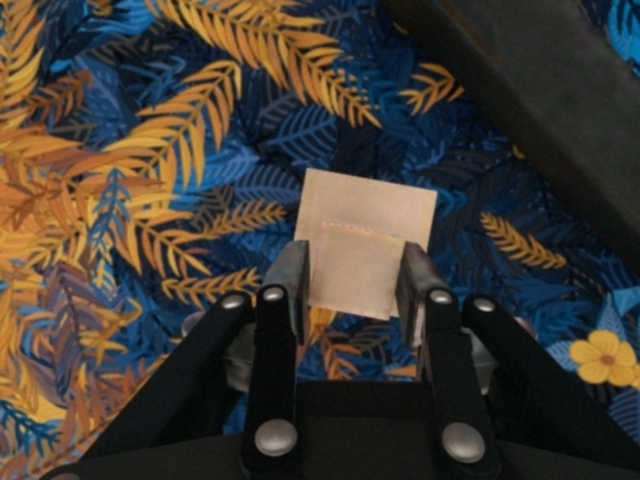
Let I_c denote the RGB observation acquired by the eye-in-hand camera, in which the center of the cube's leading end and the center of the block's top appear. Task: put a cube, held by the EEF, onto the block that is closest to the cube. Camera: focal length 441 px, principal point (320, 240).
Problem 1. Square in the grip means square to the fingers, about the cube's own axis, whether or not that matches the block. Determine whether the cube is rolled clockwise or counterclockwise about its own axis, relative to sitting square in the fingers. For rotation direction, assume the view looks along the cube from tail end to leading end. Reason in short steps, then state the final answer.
Across its leading end, its midline runs from (319, 253) to (389, 266)
Square in the fingers, that would run from (318, 259) to (389, 260)
So it's rolled about 10° clockwise
Answer: clockwise
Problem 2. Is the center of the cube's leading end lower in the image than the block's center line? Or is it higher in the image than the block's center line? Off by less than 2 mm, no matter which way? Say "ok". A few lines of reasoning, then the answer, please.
Leading end at (354, 259), block at (360, 244)
Gap along the axis ≈ 14.8 mm
Pushed straight on, it lands at (351, 257)
Its miss has a component of 12.7 px toward the bottom of the picture
Scale that way ≈ 2.21 px/mm
Offset = 12.7 / 2.21 = 5.7 mm
Answer: lower
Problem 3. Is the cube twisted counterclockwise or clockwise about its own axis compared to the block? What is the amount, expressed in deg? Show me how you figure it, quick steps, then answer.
Across its leading end, its midline runs from (319, 253) to (389, 266)
Matched to the block, that would run from (319, 253) to (389, 266)
So it's rolled about 0°
Answer: 0 deg
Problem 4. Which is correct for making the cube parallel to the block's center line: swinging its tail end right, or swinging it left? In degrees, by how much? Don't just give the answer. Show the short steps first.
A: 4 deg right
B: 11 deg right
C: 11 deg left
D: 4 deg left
Leading end at (354, 259)
20 mm back along its center line: (355, 267)
If it were straight, that would be at (358, 264)
The difference has a component of 3.6 px left
At about 2.68 px/mm, that's 3.6 / 2.68 = 1.3 mm
Its tail end leans asin(1.3 / 20) = 4° that way, so its leading end points right
Answer: A
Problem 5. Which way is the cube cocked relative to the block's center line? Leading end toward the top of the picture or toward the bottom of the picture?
up
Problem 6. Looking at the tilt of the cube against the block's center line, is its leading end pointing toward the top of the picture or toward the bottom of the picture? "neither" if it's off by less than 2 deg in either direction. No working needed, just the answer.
up
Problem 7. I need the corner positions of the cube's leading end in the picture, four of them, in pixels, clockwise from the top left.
(325, 218), (396, 231), (382, 300), (313, 287)
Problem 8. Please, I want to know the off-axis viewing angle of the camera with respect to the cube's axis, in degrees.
9 deg
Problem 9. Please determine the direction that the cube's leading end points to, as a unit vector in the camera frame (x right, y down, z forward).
[0.06, -0.11, 0.99]
